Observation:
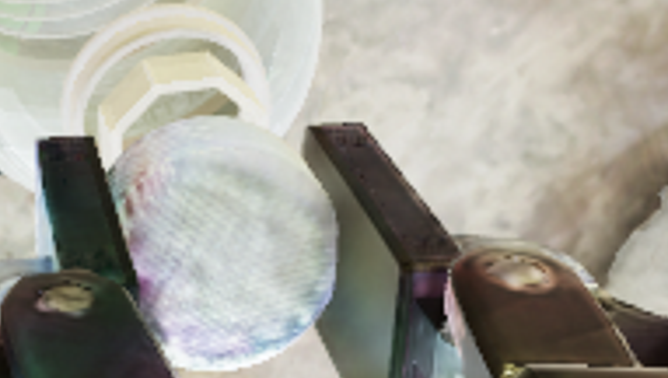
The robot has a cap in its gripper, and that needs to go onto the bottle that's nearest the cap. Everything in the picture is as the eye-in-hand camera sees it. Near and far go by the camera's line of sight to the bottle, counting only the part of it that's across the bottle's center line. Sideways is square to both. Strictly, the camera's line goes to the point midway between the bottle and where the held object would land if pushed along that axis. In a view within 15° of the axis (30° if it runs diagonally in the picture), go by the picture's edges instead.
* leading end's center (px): (203, 228)

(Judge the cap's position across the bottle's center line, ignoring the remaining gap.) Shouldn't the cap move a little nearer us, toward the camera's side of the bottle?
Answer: No

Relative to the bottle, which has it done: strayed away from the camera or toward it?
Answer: toward
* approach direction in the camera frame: [-0.11, -0.47, 0.87]
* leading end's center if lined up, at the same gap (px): (229, 233)

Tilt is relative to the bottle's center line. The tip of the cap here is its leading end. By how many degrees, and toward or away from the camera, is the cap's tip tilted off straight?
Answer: 9.5 degrees, away from the camera.
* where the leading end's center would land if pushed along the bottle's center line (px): (165, 146)
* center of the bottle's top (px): (189, 152)
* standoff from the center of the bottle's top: 20.0 mm
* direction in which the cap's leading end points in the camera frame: [-0.06, -0.33, 0.94]
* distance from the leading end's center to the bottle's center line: 3.2 mm
